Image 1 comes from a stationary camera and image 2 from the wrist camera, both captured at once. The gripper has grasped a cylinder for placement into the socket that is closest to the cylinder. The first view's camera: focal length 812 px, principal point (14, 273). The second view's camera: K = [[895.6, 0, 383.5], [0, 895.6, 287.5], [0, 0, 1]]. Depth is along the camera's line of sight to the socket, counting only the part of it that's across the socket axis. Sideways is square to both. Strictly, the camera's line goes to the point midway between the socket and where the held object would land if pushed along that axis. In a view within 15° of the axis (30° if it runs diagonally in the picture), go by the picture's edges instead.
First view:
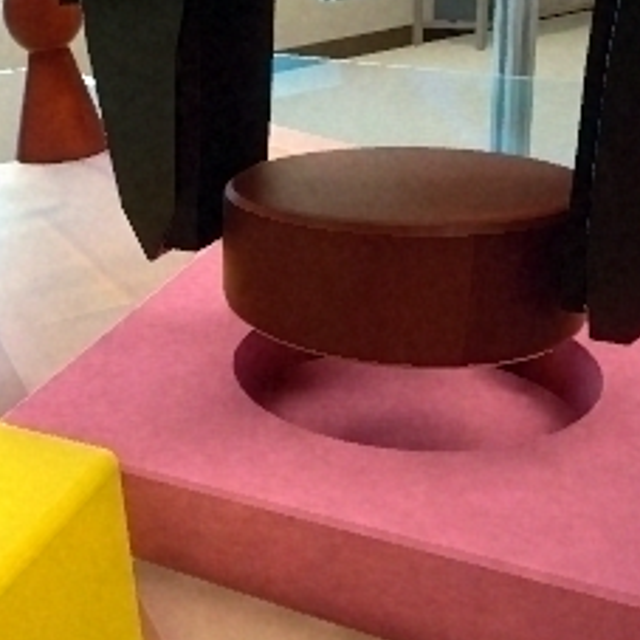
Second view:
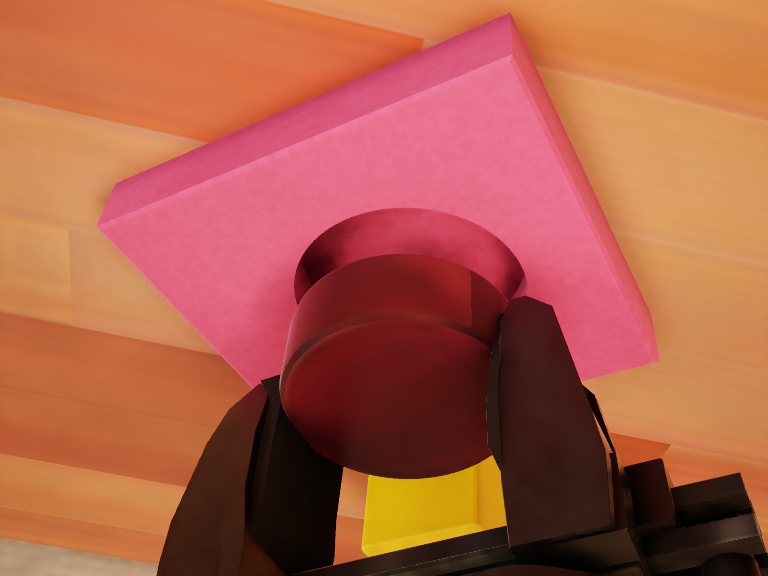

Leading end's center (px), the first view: (390, 302)
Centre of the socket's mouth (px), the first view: (401, 359)
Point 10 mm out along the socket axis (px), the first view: (402, 290)
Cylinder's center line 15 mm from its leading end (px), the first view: (398, 190)
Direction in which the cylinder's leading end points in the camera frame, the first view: [0.09, 0.94, 0.33]
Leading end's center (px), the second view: (405, 338)
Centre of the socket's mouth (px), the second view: (410, 297)
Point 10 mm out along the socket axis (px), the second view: (407, 337)
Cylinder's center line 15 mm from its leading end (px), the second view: (402, 400)
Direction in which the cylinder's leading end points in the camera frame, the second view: [0.05, -0.66, 0.75]
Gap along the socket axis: 8.8 mm
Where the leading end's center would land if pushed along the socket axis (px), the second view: (408, 304)
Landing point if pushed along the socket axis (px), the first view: (390, 362)
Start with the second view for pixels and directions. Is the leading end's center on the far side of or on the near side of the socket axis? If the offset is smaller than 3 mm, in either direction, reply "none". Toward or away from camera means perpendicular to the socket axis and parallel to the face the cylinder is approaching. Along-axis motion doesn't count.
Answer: none
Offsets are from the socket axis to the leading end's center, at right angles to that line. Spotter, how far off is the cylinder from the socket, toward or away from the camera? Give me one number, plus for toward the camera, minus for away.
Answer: -1.8 mm
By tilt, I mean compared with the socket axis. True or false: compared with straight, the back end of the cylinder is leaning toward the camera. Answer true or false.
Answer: true
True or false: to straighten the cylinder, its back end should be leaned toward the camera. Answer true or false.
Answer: false
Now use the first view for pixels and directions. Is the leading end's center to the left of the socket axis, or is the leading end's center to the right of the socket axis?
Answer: Left
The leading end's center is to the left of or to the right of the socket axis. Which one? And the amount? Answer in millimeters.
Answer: Left, 1.4 mm
